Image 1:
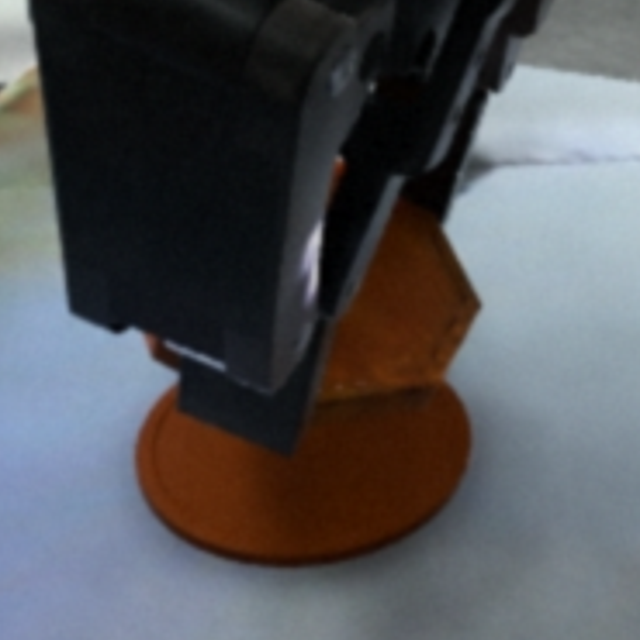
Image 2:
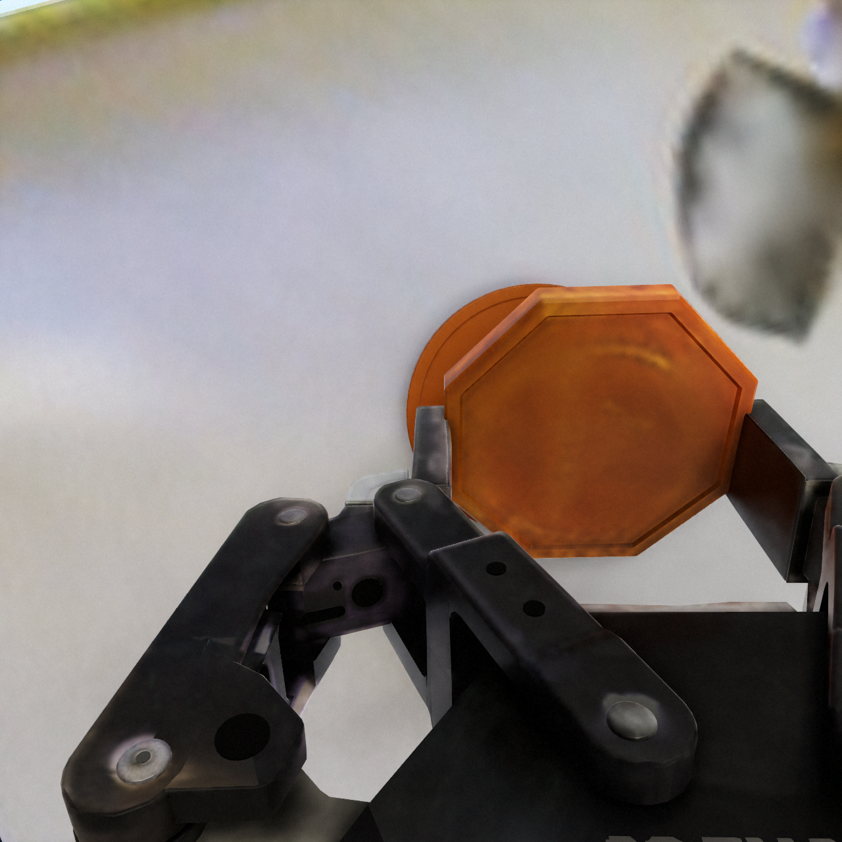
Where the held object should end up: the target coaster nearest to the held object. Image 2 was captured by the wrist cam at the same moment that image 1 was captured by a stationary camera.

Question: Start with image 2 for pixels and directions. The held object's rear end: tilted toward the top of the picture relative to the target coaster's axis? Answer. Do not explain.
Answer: No
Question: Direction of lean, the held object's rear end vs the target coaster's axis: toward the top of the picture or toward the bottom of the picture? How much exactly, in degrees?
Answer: Down, 19°
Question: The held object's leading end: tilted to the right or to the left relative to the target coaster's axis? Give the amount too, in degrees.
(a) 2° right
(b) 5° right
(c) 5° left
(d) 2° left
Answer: b
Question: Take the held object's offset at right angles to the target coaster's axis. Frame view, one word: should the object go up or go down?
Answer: down
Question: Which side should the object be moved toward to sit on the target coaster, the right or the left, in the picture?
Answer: left
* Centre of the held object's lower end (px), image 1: (305, 288)
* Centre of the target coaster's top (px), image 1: (312, 432)
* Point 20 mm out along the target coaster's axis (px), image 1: (313, 358)
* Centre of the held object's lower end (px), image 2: (588, 424)
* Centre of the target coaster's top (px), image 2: (534, 413)
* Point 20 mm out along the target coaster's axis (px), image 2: (552, 429)
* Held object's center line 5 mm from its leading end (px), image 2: (592, 436)
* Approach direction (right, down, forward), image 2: [-0.07, -0.20, 0.98]
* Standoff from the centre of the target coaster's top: 3.32 cm
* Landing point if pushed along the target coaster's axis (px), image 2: (551, 397)
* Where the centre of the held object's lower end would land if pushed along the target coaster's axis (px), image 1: (305, 414)
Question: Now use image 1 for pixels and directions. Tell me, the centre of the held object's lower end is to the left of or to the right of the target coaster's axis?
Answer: Left
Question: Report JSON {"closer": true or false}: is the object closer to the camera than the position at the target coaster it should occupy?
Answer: {"closer": false}
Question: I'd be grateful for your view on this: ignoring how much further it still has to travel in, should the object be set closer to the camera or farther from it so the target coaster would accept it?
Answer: closer
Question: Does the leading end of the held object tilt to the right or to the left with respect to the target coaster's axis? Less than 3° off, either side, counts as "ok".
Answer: Left
